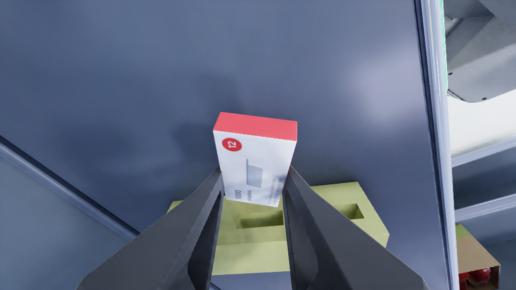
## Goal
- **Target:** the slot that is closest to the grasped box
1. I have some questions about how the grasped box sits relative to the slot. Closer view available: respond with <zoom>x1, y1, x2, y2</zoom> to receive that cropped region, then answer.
<zoom>130, 60, 310, 240</zoom>
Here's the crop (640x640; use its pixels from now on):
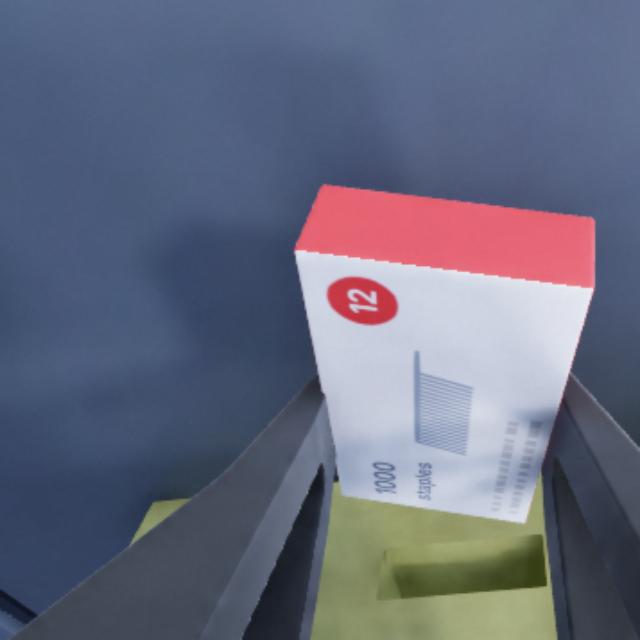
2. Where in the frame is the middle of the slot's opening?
(461, 566)
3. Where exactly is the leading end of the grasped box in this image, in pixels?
(437, 480)
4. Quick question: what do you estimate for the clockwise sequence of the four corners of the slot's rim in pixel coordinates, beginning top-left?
(384, 548), (542, 534), (547, 586), (376, 600)
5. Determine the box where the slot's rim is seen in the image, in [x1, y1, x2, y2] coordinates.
[376, 534, 547, 600]
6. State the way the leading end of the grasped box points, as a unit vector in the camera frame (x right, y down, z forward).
[-0.04, 0.66, 0.75]
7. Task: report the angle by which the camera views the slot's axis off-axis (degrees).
39
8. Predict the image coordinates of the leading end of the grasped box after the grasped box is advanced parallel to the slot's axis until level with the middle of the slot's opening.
(461, 567)
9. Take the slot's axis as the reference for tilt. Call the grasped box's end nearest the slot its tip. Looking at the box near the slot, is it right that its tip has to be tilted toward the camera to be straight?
Yes
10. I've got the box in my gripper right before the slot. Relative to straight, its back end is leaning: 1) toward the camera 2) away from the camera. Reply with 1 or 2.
1
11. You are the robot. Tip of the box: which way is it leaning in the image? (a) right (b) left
b
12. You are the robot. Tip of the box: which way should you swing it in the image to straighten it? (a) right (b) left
a
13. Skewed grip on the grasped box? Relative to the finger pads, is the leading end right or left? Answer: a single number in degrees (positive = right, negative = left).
0
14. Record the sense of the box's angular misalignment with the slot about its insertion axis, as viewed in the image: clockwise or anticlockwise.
clockwise
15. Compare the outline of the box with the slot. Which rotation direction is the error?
Clockwise
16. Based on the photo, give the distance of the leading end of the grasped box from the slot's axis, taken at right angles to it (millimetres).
0.3
